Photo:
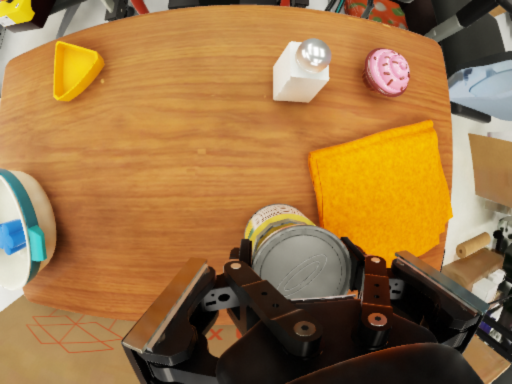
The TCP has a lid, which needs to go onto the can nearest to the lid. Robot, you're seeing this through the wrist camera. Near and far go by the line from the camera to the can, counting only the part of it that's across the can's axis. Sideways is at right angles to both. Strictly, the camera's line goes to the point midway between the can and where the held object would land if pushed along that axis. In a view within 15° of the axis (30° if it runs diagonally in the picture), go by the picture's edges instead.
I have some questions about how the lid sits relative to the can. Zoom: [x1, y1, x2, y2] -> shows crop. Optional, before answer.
[210, 200, 360, 350]
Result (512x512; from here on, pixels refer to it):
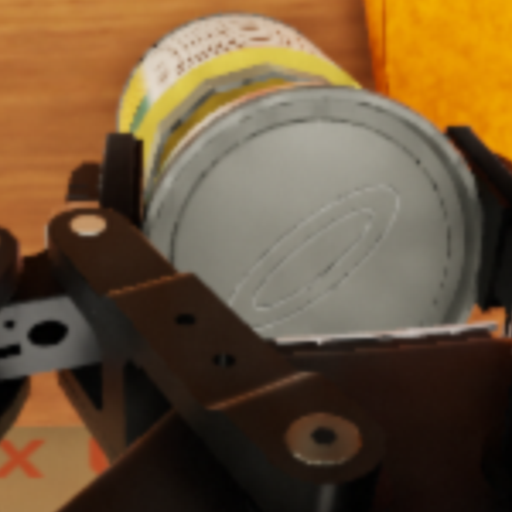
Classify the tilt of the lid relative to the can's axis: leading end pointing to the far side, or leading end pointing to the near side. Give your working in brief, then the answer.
If it were straight, the lid would be seen about 30° from end-on
It's seen about 19° from end-on
Its tail end leans 30 - 19 = 11° to the near side, so its leading end points to the far side
Final answer: Far side
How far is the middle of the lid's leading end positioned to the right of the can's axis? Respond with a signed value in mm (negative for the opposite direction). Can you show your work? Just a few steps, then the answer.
Leading end at (304, 245), can at (268, 191)
Gap along the axis ≈ 30.1 mm
Pushed straight on, it lands at (271, 187)
Its miss has a component of 4.7 px right
Scale that way ≈ 4.47 px/mm
Offset = 4.7 / 4.47 = 1.1 mm
Final answer: +1.1
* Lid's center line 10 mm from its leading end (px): (313, 259)
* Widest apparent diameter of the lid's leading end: 325 px
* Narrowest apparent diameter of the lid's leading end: 301 px
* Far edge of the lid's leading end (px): (374, 369)
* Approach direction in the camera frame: [-0.08, -0.13, 0.99]
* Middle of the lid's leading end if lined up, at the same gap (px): (300, 250)
